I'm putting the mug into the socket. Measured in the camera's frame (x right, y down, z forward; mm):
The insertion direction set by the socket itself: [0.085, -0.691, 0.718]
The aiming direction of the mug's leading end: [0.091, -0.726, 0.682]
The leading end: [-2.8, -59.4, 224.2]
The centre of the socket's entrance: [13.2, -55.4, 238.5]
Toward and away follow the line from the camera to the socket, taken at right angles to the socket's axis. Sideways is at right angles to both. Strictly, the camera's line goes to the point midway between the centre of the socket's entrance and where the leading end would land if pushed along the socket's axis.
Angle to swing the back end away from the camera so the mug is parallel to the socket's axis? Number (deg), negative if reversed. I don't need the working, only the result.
-3

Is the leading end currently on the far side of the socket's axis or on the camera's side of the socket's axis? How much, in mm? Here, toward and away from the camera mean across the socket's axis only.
11.2 mm to the camera's side

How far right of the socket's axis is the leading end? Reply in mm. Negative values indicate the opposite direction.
-16.5
